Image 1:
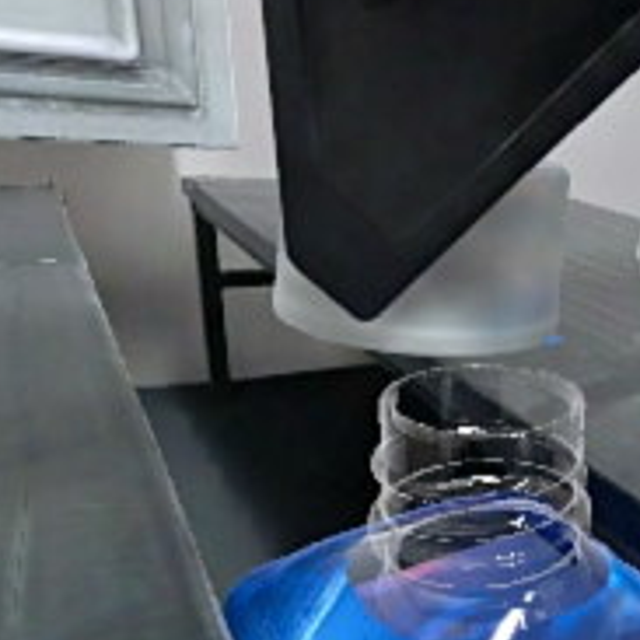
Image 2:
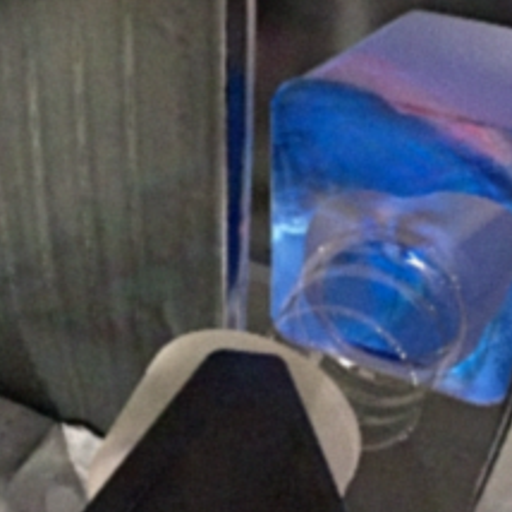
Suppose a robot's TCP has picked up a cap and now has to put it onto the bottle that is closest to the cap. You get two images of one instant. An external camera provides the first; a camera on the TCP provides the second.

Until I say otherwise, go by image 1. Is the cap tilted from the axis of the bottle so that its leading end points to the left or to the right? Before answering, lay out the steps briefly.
Leading end at (423, 315)
10 mm back along its center line: (428, 251)
If it were straight, that would be at (422, 251)
The difference has a component of 5.7 px to the right
At about 7.07 px/mm, that's 5.7 / 7.07 = 0.8 mm
Its rear end leans asin(0.8 / 10) = 5° that way, so its leading end points to the left
Answer: left
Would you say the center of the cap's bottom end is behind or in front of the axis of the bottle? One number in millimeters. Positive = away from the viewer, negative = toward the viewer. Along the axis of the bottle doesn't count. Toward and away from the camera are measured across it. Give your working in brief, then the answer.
Image 1: leading end at (423, 315), bottle at (484, 395)
Image 2: leading end at (250, 421), bottle at (337, 385)
Let g be the gap along the axis, d the offset away from image 1's camera, and s the offset to the right in image 1
s ≈ -9.5 mm
In image 1 it looks 12.2 mm out along the axis: 0.93 g + 0.36 d + 0.01 s = 12.2
In image 2 it looks 13.0 mm out along the axis: 0.69 g - 0.71 d + 0.12 s = 13.0
Solving: g = 15.2 mm, d = -5.1 mm
Answer: -5.1
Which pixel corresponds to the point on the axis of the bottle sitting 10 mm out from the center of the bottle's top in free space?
(485, 338)
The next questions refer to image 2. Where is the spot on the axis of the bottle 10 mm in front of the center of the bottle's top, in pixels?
(318, 419)
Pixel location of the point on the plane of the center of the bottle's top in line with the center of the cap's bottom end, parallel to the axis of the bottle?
(284, 370)
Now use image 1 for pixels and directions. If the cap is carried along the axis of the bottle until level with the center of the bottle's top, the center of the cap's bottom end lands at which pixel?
(424, 407)
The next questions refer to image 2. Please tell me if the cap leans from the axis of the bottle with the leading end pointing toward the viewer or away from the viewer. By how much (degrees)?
0°
